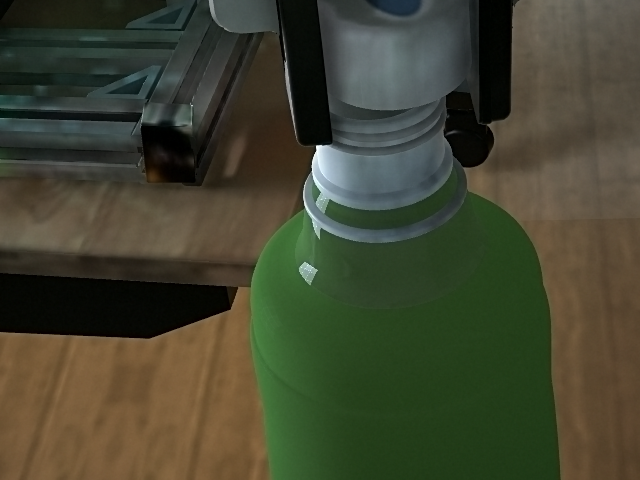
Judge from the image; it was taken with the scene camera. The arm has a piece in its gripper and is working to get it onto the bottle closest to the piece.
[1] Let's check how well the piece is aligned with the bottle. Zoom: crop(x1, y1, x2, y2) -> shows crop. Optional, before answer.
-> crop(240, 0, 560, 320)
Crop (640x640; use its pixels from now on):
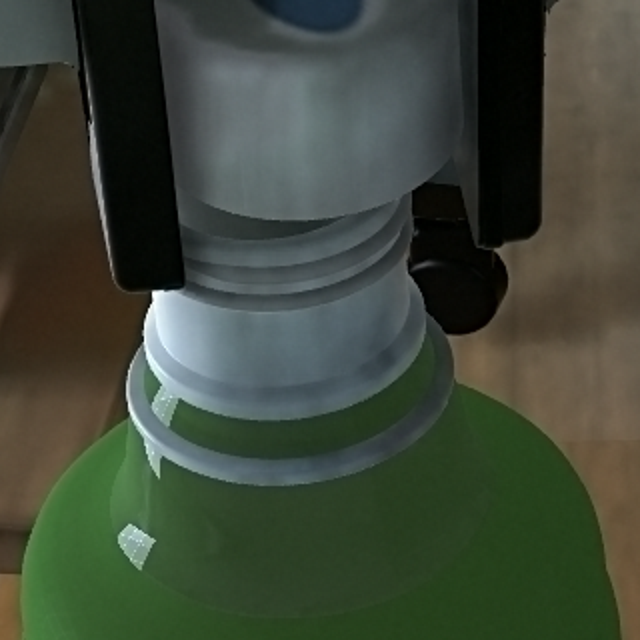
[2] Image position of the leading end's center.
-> (307, 126)
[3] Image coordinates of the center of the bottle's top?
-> (268, 172)
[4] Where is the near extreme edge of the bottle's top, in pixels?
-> (274, 248)
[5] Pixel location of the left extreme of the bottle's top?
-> (136, 185)
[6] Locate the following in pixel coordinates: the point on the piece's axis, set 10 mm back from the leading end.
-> (300, 40)
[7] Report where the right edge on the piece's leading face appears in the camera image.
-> (463, 112)
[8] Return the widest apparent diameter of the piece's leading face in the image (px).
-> 310 px
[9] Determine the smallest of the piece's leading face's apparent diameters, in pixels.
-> 180 px
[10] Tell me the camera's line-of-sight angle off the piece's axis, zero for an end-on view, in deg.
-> 55°
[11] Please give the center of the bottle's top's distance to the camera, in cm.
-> 29.4 cm
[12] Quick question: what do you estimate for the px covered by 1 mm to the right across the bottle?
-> 10.2
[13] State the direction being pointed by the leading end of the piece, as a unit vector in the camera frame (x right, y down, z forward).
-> [0.10, 0.74, 0.67]
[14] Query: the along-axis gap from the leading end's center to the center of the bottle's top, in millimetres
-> 5.7 mm
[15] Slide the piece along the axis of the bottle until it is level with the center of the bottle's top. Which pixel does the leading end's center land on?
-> (312, 176)
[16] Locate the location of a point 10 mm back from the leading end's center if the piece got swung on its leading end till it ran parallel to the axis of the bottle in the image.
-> (300, 37)
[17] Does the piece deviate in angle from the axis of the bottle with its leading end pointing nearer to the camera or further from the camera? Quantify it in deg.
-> further, 3°
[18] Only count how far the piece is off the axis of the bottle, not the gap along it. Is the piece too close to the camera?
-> Yes.
